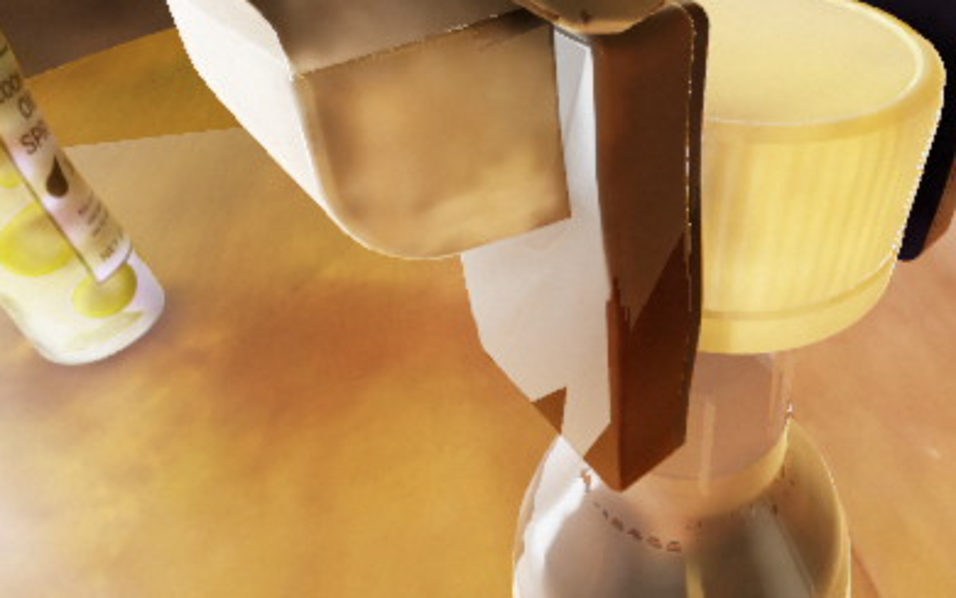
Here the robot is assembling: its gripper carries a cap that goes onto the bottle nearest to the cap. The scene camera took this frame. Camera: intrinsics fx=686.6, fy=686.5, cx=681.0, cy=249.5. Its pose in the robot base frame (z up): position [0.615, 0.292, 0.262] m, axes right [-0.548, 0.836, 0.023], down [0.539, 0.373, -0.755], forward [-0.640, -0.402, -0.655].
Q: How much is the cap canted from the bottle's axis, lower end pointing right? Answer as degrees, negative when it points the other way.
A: 0
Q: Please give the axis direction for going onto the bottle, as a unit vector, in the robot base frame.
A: [0.00, 0.00, -1.00]
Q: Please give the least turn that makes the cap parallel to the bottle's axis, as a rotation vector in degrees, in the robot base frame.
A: [-1, 1, 0]
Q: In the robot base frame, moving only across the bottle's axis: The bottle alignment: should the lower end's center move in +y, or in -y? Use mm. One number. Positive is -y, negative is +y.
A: +3.5
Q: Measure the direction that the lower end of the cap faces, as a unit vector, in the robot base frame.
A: [0.03, 0.01, -1.00]
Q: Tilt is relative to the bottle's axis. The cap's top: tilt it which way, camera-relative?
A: Toward the camera.
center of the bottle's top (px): [681, 304]
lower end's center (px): [724, 231]
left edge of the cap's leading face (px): [560, 221]
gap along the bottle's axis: 10.6 mm
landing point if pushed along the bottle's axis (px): [718, 305]
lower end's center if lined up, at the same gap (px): [683, 230]
